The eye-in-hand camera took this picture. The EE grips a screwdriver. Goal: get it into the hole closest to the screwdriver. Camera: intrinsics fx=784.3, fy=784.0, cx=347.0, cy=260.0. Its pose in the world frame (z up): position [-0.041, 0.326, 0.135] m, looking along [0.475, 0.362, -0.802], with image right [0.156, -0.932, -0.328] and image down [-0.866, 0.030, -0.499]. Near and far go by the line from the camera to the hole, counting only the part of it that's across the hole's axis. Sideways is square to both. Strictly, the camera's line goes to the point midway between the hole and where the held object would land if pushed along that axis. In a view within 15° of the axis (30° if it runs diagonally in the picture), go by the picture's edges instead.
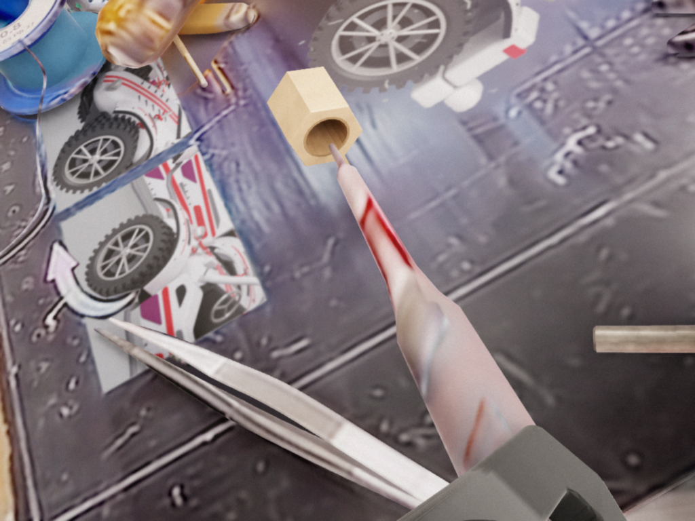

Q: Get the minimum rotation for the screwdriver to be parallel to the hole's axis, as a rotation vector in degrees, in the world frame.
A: [3, -4, 1]

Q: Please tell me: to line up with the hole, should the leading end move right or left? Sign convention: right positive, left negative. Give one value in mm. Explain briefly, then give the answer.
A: Leading end at [331, 145], hole at [326, 137]
Gap along the axis ≈ 3.0 mm
Pushed straight in, it lands at [326, 137]
Its miss has a component of 0.4 px left
Scale that way ≈ 4.24 px/mm
Offset = 0.4 / 4.24 = 0.1 mm
Answer: 0.1

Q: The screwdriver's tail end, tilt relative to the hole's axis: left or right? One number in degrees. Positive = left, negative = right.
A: 1

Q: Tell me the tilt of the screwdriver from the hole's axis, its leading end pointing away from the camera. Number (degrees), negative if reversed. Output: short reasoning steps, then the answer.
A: If it were straight, the screwdriver would be seen about 46° from end-on
It's seen about 41° from end-on
Its tail end leans 46 - 41 = 5° towards the camera, so its leading end points away from the camera
Answer: 5

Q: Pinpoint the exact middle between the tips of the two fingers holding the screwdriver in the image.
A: [522, 485]

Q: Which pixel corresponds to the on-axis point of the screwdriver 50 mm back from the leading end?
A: [412, 295]

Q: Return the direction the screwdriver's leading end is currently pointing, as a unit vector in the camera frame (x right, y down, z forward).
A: [-0.33, -0.67, 0.66]

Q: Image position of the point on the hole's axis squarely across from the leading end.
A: [331, 145]

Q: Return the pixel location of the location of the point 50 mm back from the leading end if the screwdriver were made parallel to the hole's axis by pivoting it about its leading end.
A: [424, 303]
